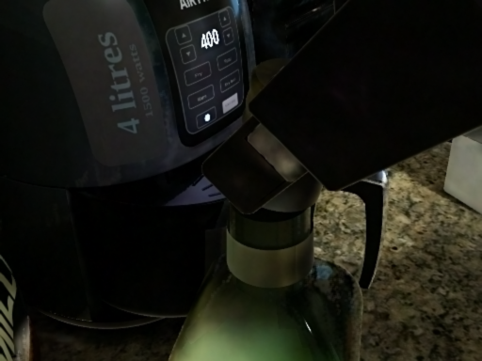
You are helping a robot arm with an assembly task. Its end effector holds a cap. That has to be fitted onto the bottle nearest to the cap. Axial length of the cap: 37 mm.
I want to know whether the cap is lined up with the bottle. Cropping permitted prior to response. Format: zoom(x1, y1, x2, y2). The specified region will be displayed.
zoom(160, 130, 340, 310)
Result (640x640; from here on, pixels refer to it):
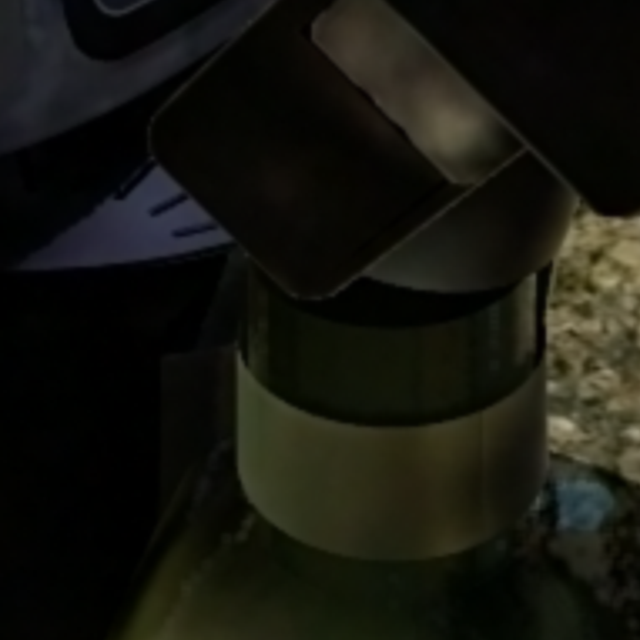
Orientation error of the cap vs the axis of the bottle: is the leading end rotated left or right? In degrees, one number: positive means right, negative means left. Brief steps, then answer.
Leading end at (409, 182)
10 mm back along its center line: (434, 96)
If it were straight, that would be at (408, 89)
The difference has a component of 25.3 px right
At about 11.1 px/mm, that's 25.3 / 11.1 = 2.3 mm
Its tail end leans asin(2.3 / 10) = 13° that way, so its leading end points left
Answer: -13
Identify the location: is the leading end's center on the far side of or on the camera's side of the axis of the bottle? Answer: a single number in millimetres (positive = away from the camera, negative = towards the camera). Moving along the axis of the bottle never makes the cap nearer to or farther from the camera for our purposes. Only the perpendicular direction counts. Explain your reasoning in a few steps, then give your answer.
Leading end at (409, 182), bottle at (390, 243)
Gap along the axis ≈ 7.2 mm
Pushed straight on, it lands at (409, 246)
Its miss has a component of 3.2 px towards the camera
Scale that way ≈ 5.82 px/mm
Offset = 3.2 / 5.82 = 0.5 mm
Answer: -0.5
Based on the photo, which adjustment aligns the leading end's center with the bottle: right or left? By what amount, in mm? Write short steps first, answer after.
Leading end at (409, 182), bottle at (390, 243)
Gap along the axis ≈ 7.2 mm
Pushed straight on, it lands at (409, 246)
Its miss has a component of 19.0 px right
Scale that way ≈ 10.49 px/mm
Offset = 19.0 / 10.49 = 1.8 mm
Answer: Left, 1.8 mm
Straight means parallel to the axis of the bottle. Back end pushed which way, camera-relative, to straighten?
Away from the camera.
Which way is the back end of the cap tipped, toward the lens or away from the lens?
Toward the lens
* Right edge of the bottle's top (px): (535, 242)
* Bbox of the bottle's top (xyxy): [247, 168, 533, 327]
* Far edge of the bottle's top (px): (390, 167)
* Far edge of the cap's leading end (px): (410, 90)
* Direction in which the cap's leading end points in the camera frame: [-0.19, 0.78, 0.60]
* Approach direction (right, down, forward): [0.03, 0.85, 0.53]
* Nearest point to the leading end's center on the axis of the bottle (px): (389, 179)
